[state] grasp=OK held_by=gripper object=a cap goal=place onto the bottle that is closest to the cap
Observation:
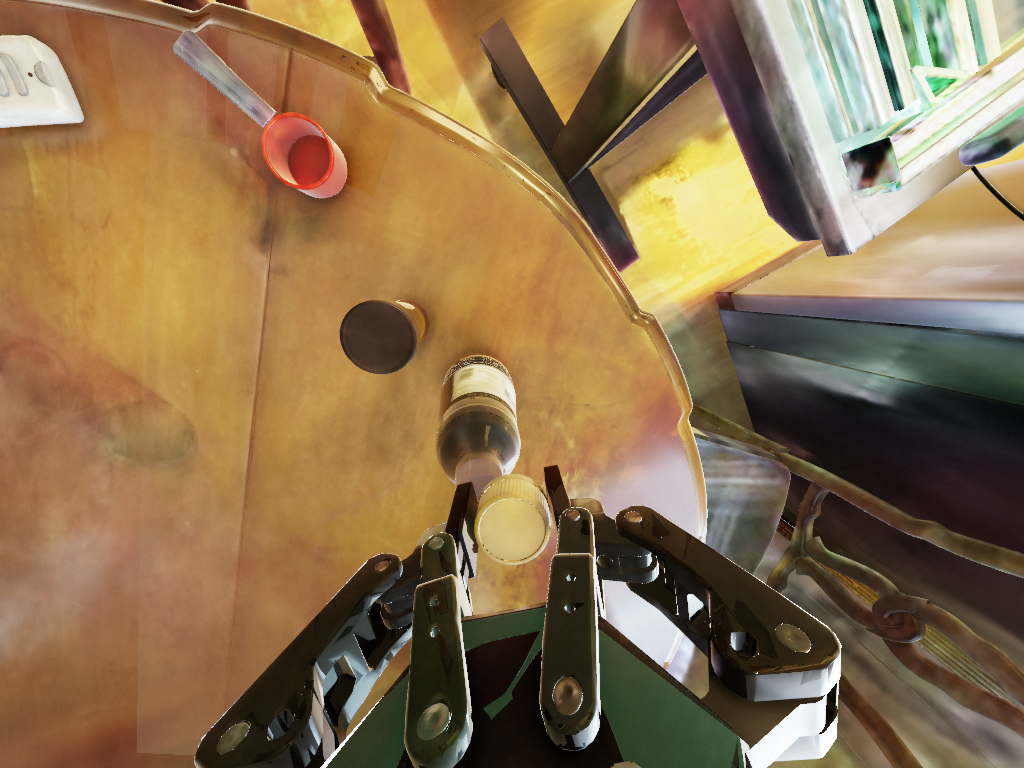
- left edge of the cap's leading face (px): (477, 510)
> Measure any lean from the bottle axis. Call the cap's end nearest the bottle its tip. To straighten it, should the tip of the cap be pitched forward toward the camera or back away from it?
The tip should be pitched forward toward the camera.
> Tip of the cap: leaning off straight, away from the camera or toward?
Away
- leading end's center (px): (513, 507)
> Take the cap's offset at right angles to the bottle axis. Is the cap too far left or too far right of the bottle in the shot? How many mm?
Right, 14.0 mm
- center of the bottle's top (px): (482, 497)
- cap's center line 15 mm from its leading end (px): (512, 525)
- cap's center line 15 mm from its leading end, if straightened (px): (516, 529)
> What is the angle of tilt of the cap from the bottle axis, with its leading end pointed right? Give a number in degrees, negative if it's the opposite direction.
6
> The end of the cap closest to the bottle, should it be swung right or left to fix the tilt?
It should be swung left.
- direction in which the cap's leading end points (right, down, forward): [0.01, -0.14, 0.99]
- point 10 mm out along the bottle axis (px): (483, 509)
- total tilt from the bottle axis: 10°
